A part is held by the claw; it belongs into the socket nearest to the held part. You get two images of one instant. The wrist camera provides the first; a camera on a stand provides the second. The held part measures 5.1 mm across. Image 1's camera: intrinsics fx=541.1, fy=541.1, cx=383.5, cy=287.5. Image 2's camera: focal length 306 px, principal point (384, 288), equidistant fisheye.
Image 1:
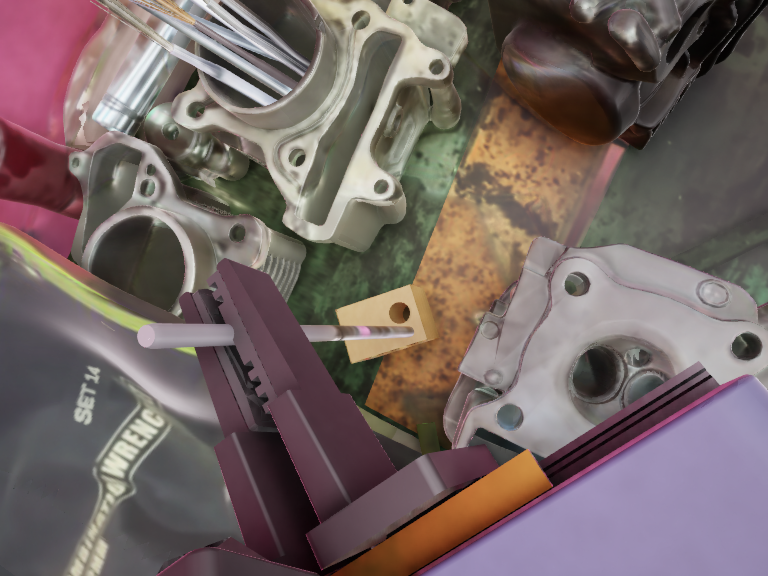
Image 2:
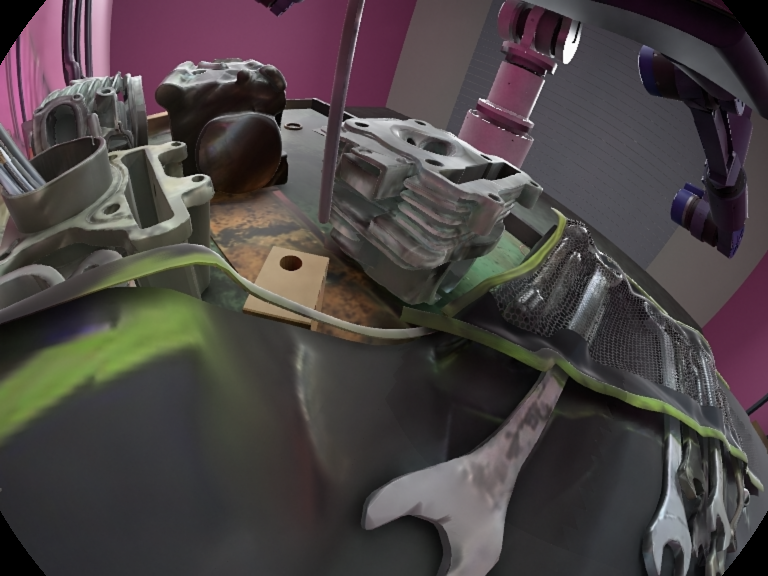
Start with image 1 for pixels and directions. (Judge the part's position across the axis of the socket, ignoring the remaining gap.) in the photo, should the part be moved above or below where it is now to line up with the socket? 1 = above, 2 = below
1

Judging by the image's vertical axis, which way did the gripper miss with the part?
Down

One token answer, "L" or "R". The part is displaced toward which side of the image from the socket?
R

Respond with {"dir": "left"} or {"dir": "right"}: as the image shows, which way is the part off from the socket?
{"dir": "right"}

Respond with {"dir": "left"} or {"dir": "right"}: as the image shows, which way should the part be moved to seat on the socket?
{"dir": "left"}

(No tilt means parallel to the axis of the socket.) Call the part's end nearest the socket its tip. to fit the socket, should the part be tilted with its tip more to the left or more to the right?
left

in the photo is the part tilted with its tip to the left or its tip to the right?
right
